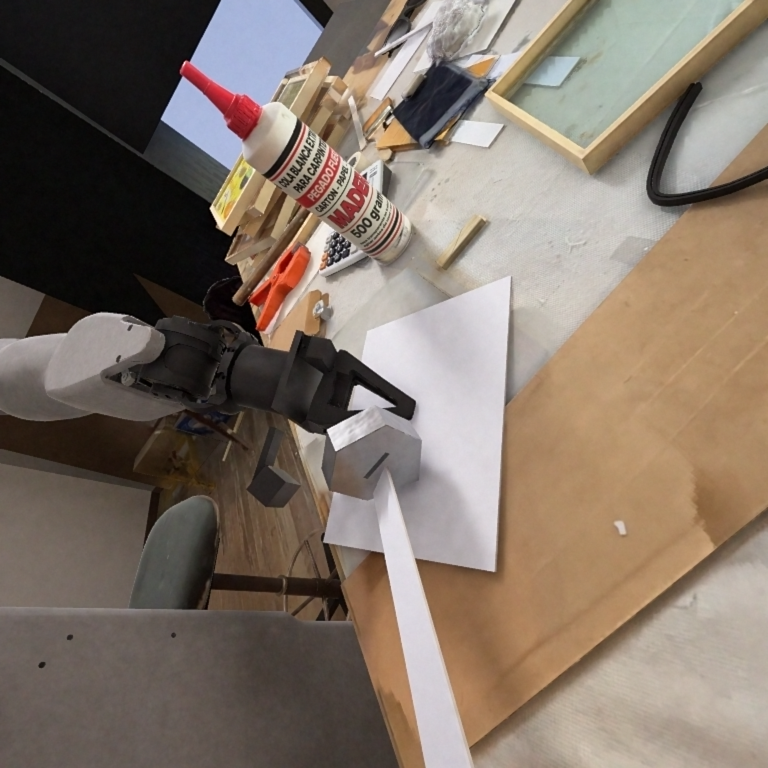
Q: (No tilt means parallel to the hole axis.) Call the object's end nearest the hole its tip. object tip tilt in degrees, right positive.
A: 7
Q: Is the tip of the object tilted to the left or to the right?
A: The tip is tilted to the right.
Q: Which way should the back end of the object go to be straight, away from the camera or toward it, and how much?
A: Away from the camera, 21 degrees.
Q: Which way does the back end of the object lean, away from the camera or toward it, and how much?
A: Toward the camera, 21 degrees.
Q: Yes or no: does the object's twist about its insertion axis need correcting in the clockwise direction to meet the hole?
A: Yes
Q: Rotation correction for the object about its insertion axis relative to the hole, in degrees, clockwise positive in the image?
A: +15
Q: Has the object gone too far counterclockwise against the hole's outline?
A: Yes
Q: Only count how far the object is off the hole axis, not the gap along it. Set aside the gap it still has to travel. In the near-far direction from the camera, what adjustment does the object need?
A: Move it nearer the camera.
